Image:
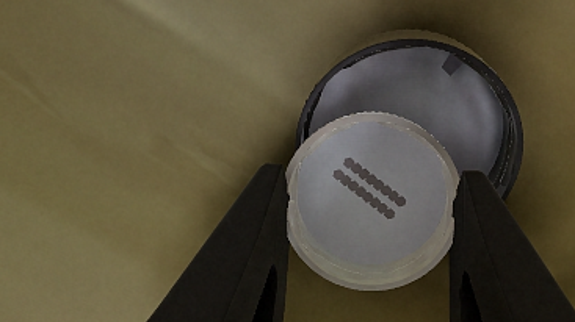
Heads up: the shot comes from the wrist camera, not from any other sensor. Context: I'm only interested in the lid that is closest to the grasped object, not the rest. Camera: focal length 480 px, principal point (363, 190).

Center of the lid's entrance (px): (407, 156)
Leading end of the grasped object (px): (371, 192)
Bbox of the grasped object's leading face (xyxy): [291, 111, 452, 268]
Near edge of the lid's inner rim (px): (408, 44)
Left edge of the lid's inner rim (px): (300, 157)
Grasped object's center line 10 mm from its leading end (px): (371, 204)
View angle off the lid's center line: 22°
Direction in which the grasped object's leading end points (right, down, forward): [0.02, -0.20, 0.98]
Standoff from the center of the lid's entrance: 5 mm
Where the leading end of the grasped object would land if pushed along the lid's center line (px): (372, 182)
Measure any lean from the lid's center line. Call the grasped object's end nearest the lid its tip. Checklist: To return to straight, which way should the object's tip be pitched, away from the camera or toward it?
The tip should be pitched 14° toward the camera.
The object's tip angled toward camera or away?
away
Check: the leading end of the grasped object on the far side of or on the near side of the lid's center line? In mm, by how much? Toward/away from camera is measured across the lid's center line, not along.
Far side, 5 mm
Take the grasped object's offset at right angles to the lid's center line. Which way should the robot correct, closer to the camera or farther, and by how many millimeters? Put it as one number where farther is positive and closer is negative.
-5 mm
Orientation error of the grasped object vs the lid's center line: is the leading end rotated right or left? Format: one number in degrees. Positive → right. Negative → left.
-2
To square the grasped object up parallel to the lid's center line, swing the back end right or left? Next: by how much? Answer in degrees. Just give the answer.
Left, 2°
